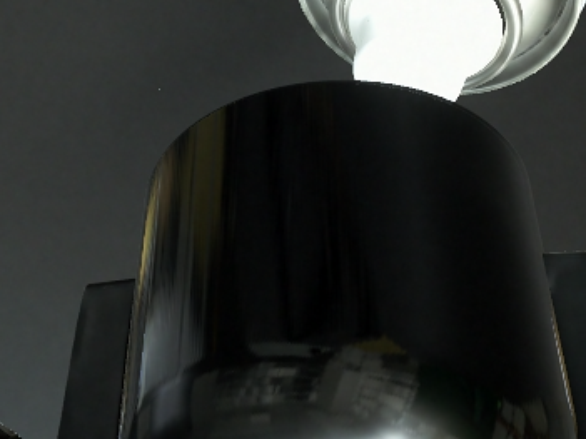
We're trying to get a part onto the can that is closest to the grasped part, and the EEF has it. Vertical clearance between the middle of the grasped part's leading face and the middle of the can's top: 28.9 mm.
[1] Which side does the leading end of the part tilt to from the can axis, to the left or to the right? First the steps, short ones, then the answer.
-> Leading end at (336,217)
30 mm back along its center line: (345,419)
If it were straight, that would be at (274,412)
The difference has a component of 69.5 px to the right
At about 8.58 px/mm, that's 69.5 / 8.58 = 8.1 mm
Its rear end leans asin(8.1 / 30) = 16° that way, so its leading end points to the left
Final answer: left
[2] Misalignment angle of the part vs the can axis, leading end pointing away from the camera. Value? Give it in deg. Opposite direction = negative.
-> +3
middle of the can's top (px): (405,80)
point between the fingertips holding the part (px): (338,283)
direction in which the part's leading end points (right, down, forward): [0.01, -0.72, 0.70]
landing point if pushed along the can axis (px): (380,77)
